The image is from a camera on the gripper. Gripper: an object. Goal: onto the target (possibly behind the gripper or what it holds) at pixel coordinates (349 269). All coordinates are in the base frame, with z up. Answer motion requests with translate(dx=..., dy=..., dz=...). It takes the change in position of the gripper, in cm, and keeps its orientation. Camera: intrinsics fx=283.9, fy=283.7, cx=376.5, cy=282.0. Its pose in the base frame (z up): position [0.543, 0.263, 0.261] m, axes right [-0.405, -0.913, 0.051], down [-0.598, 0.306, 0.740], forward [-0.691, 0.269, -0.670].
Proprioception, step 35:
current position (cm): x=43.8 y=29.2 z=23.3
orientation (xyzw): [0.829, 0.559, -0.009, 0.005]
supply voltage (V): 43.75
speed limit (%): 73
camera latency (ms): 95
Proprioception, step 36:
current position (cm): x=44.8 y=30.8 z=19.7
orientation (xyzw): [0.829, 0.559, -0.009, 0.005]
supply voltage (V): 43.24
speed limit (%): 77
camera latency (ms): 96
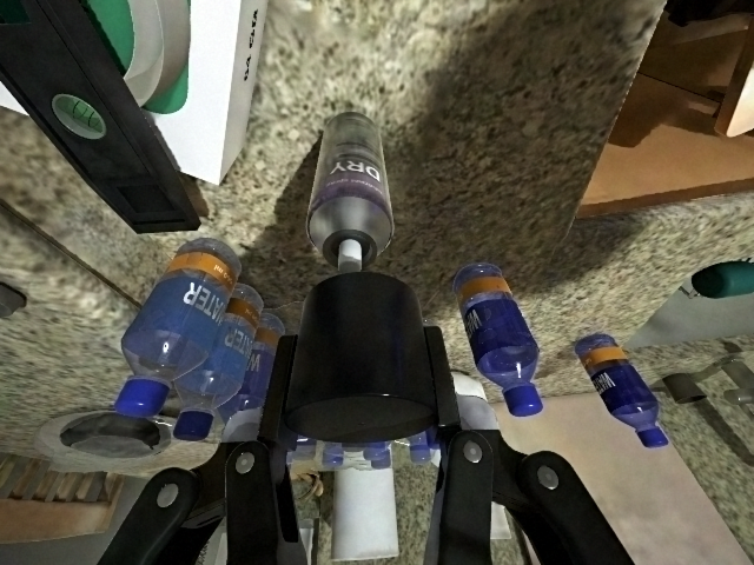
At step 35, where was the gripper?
x=43.8 y=29.2 z=23.3
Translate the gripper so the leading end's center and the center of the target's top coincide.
translate(dx=0.2, dy=0.6, dz=-2.7)
